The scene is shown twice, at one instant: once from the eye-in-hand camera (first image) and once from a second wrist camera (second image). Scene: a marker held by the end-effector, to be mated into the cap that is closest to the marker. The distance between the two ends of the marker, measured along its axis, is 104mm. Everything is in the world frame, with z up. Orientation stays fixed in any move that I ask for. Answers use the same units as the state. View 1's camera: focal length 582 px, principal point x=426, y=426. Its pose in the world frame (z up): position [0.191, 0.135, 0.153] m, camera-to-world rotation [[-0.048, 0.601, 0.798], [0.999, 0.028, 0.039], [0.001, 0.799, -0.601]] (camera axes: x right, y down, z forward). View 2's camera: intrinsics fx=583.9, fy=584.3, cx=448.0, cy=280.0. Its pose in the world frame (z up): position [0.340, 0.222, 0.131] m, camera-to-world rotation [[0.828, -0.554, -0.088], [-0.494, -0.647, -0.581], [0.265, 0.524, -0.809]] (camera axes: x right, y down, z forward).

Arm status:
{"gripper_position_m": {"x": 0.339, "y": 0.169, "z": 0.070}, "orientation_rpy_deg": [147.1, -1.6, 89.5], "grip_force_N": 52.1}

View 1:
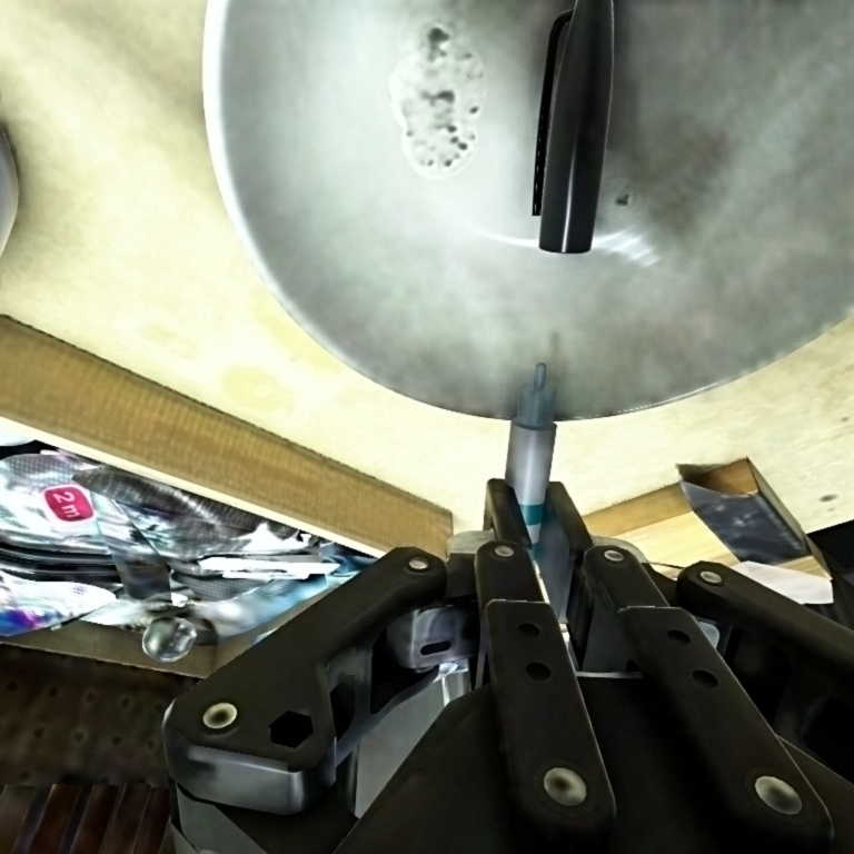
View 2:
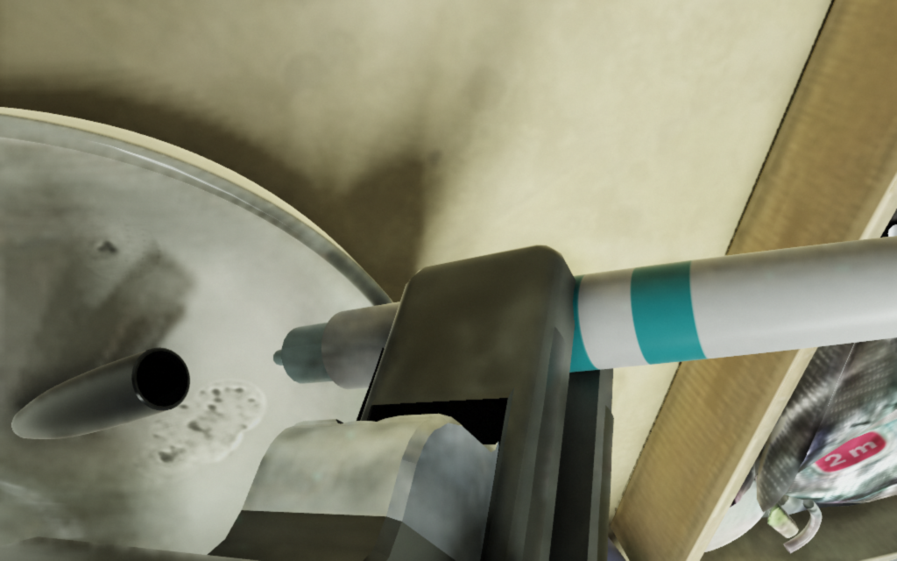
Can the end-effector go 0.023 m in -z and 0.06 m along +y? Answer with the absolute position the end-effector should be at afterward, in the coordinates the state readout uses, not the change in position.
{"x": 0.339, "y": 0.229, "z": 0.047}
